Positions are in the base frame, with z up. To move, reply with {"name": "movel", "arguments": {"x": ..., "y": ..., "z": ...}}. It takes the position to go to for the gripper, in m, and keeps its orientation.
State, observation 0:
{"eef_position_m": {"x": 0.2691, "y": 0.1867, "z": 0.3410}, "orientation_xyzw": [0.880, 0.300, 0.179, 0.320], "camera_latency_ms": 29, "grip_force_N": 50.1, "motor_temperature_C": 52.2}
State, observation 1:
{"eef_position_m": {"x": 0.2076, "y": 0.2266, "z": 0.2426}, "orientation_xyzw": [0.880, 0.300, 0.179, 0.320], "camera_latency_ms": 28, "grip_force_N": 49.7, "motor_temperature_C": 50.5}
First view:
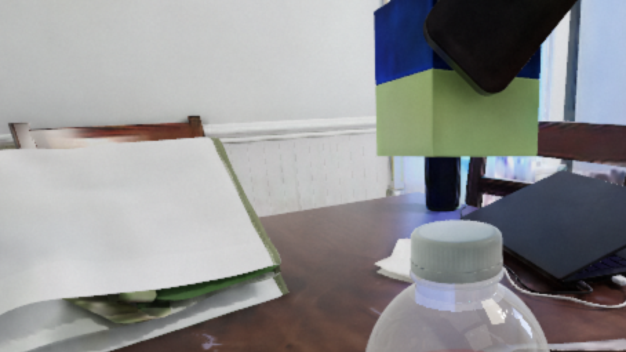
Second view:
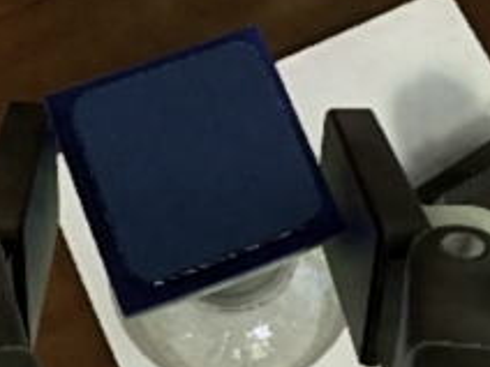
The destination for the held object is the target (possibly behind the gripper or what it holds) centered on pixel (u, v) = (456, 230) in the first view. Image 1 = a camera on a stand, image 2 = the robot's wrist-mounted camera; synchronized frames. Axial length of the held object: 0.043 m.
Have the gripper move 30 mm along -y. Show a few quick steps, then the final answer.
Now at {"x": 0.2076, "y": 0.2266, "z": 0.2426}
Move by {"x": 0.0000, "y": -0.0300, "z": 0.0000}
x: 0.2076 + 0.0000 = 0.2076
y: 0.2266 - 0.0300 = 0.1966
z: 0.2426 + 0.0000 = 0.2426
So: {"name": "movel", "arguments": {"x": 0.2076, "y": 0.1966, "z": 0.2426}}

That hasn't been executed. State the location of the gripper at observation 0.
{"x": 0.2691, "y": 0.1867, "z": 0.3410}
